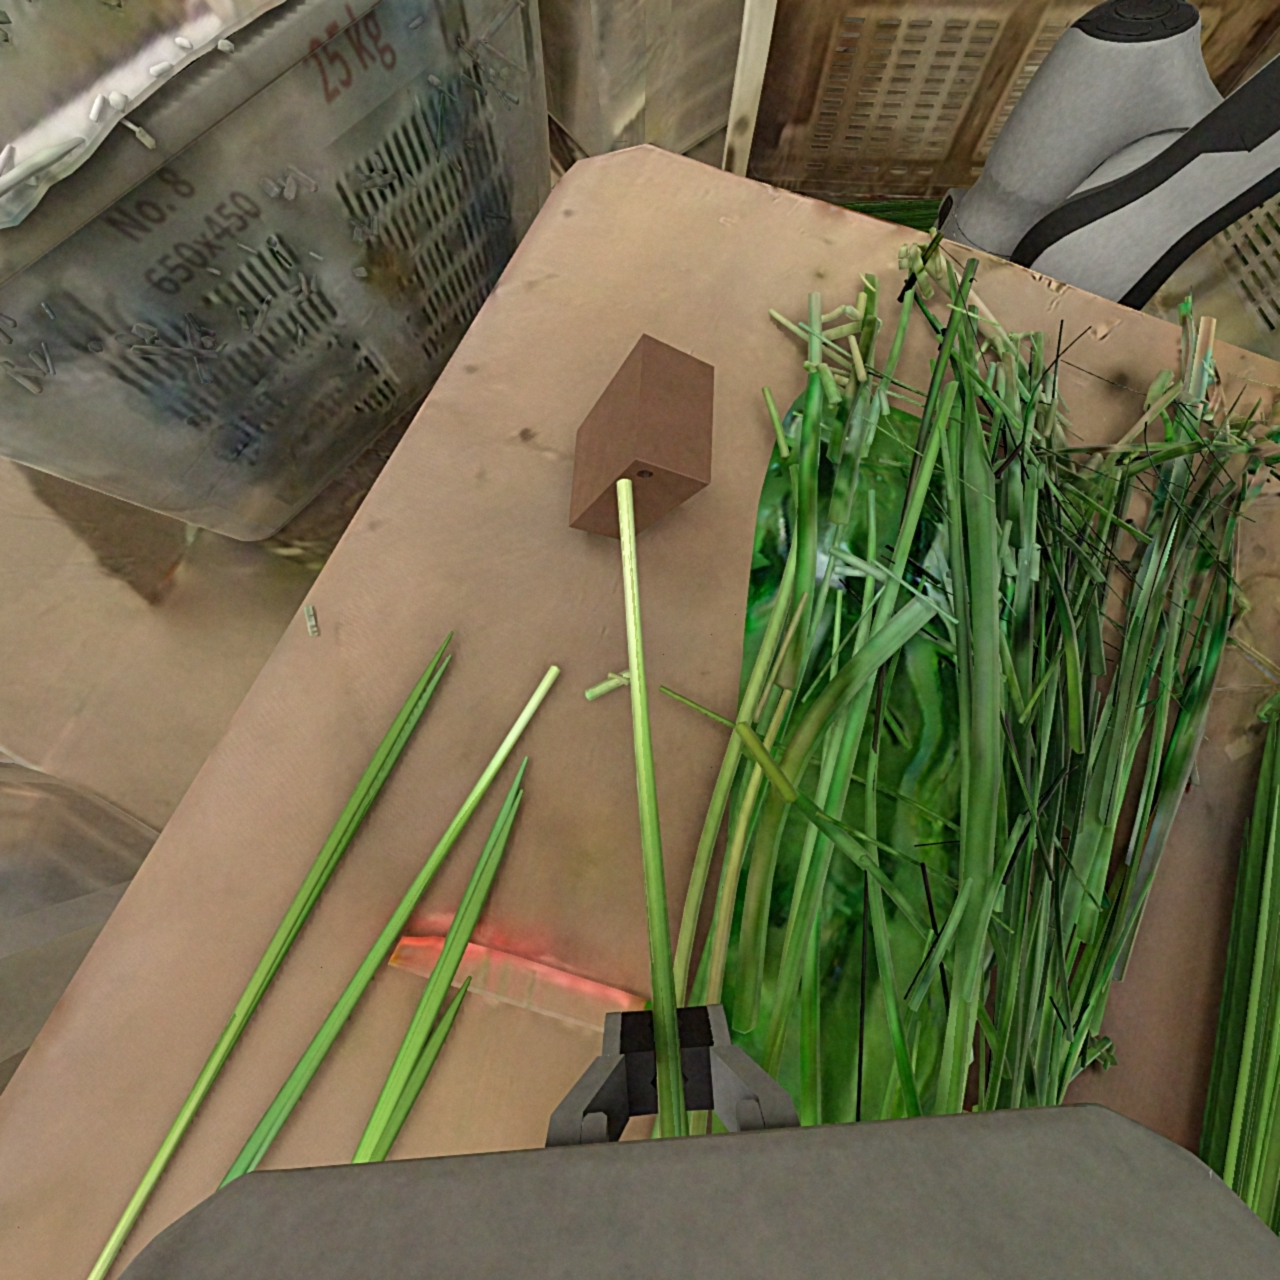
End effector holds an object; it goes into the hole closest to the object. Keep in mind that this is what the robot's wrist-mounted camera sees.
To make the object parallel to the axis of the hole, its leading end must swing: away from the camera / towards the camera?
away

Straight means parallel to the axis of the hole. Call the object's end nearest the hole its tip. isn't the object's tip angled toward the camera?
yes

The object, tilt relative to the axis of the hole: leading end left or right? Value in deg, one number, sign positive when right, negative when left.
-8

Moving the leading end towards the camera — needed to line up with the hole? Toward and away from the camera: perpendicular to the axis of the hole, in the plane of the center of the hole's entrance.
no

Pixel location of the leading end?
(623, 478)

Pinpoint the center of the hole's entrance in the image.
(644, 474)

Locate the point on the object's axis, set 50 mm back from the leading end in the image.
(634, 628)

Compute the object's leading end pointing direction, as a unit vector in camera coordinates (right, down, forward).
[-0.07, -1.00, 0.07]

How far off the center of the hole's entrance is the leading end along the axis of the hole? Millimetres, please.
5 mm

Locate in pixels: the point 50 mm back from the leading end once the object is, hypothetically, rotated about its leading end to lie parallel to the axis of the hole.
(613, 626)

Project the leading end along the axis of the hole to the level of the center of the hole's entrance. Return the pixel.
(624, 464)

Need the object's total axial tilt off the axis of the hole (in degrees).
10°
